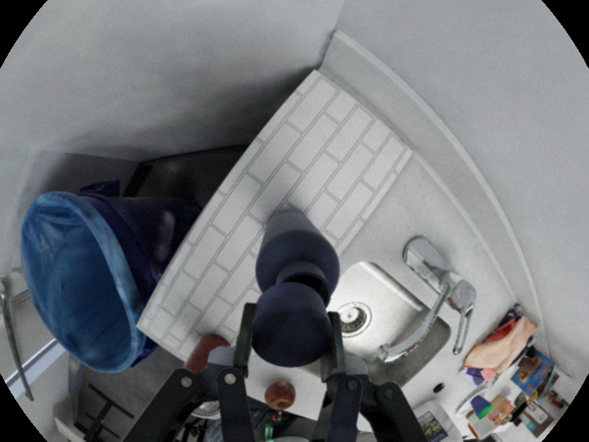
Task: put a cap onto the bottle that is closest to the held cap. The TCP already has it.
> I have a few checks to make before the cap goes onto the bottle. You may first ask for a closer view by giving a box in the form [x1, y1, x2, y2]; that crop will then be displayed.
[210, 210, 360, 360]
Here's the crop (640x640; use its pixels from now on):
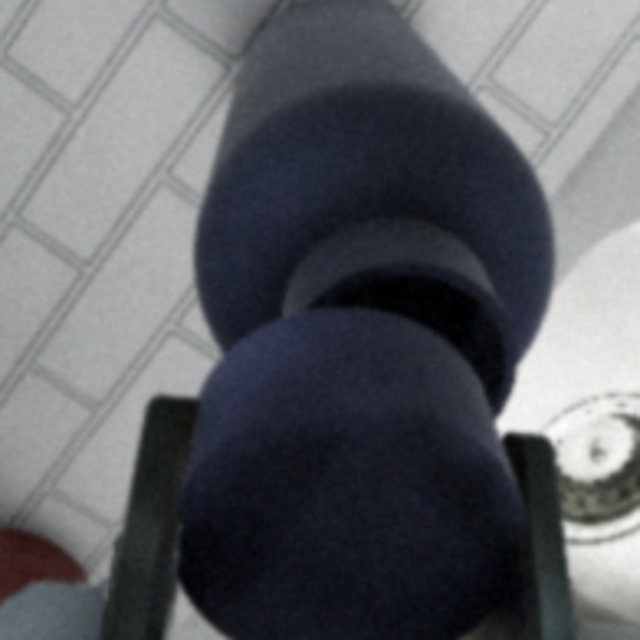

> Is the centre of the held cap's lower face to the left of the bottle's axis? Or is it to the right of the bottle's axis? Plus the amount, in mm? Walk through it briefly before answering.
Leading end at (341, 437), bottle at (401, 372)
Gap along the axis ≈ 13.3 mm
Pushed straight on, it lands at (337, 392)
Its miss has a component of 67.2 px left
Scale that way ≈ 6.53 px/mm
Offset = 67.2 / 6.53 = 10.3 mm
Answer: Left, 10.3 mm

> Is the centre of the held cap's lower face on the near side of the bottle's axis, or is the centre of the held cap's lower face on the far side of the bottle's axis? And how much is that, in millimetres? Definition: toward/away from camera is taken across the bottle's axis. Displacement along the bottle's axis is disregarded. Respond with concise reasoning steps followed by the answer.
Leading end at (341, 437), bottle at (401, 372)
Gap along the axis ≈ 13.3 mm
Pushed straight on, it lands at (337, 392)
Its miss has a component of 10.0 px to the far side
Scale that way ≈ 5.61 px/mm
Offset = 10.0 / 5.61 = 1.8 mm
Answer: Far side, 1.8 mm

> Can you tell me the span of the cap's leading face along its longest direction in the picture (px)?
298 px

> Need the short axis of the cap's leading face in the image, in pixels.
246 px

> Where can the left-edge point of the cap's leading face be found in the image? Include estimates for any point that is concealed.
(194, 454)

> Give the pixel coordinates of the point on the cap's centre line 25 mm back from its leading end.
(348, 545)

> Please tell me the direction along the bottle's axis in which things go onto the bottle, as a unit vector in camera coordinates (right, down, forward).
[-0.07, -0.15, 0.99]

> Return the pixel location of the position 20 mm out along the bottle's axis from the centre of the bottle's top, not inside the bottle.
(417, 440)

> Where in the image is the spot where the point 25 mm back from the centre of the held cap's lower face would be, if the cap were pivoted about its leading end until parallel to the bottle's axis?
(352, 543)
